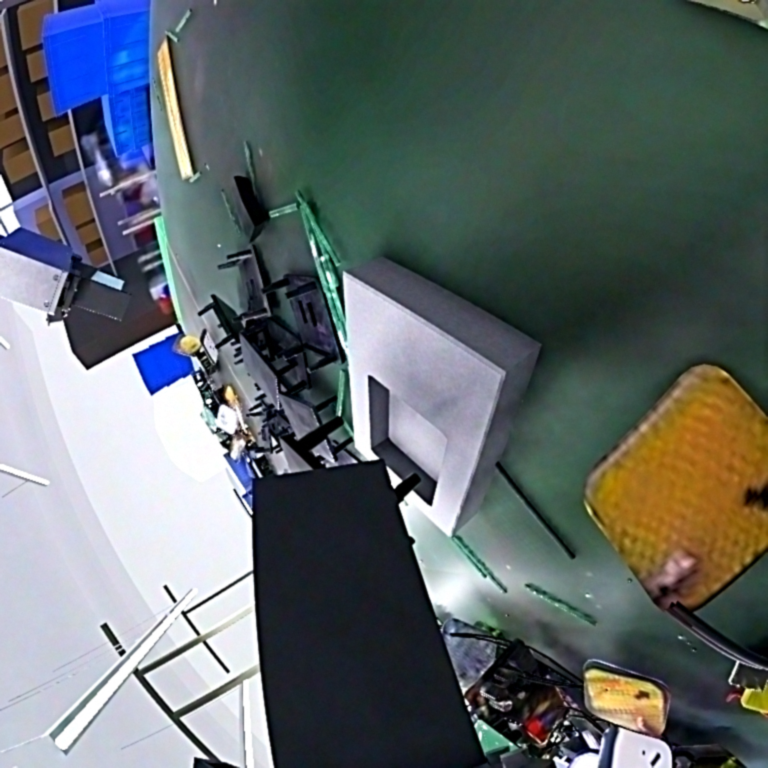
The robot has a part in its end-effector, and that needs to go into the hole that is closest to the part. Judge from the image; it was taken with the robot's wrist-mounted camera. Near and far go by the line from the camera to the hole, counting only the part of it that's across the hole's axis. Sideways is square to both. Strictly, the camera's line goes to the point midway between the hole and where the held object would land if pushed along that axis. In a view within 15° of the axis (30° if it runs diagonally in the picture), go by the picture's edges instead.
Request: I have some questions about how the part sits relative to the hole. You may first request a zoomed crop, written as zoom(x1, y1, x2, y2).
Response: zoom(280, 240, 650, 610)
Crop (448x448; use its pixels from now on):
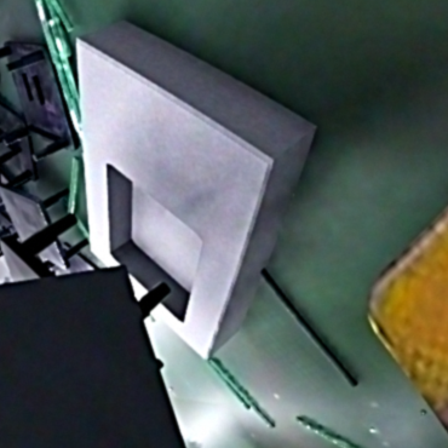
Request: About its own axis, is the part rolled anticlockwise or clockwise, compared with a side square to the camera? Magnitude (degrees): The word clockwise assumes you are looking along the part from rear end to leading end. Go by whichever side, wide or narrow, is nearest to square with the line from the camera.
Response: Anticlockwise, 26°
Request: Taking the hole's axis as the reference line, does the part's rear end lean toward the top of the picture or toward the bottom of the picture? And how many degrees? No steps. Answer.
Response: Down, 4°
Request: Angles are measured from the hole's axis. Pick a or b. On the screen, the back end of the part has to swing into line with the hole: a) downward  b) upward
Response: b
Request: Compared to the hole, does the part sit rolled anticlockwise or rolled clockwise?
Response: Anticlockwise
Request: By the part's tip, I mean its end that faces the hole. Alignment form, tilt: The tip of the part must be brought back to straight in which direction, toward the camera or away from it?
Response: The tip must be brought back 2° toward the camera.
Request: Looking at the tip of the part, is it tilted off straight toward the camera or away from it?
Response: Away
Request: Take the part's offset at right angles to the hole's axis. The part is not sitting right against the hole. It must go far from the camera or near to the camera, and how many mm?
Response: Far from the camera, by 19.2 mm.
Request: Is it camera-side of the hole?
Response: Yes.
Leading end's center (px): (119, 295)
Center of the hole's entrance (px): (147, 248)
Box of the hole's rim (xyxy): [106, 160, 203, 325]
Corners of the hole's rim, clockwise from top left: (106, 160), (203, 239), (184, 325), (109, 255)
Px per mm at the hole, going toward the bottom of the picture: 3.3
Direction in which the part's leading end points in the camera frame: [0.70, -0.49, 0.51]
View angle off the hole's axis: 65°
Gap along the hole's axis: 22.9 mm
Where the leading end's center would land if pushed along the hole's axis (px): (185, 247)
